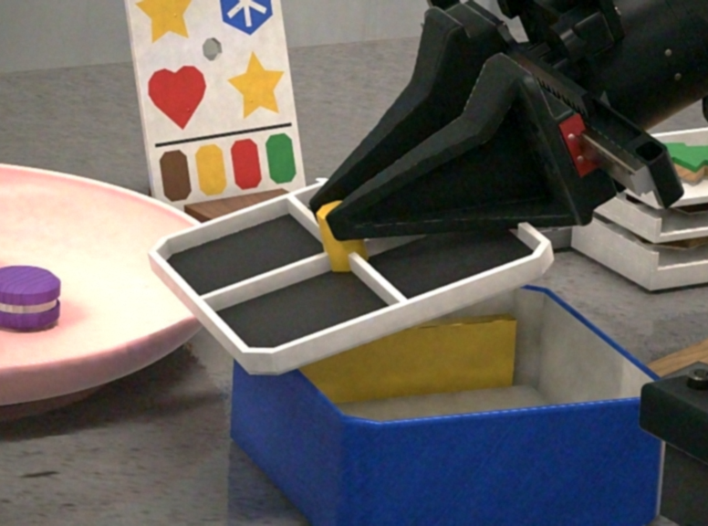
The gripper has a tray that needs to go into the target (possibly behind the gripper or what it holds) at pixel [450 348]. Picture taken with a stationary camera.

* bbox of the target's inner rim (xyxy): [234, 281, 676, 423]
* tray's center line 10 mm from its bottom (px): [344, 243]
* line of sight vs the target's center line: 70°
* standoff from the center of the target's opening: 21 mm
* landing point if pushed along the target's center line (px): [346, 329]
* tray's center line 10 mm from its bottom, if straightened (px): [351, 242]
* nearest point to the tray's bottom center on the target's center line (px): [454, 288]

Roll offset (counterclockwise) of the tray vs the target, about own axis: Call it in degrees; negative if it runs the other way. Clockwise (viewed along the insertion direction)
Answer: 0

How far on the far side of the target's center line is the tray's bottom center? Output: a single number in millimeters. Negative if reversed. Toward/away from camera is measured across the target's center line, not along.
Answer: 13

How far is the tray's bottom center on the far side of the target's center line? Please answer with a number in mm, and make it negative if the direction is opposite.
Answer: 13

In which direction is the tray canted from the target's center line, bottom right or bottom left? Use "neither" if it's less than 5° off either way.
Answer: right

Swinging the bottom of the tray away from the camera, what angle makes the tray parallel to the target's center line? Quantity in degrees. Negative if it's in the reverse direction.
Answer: -7

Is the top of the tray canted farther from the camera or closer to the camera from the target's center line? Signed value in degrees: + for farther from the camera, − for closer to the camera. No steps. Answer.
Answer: -7
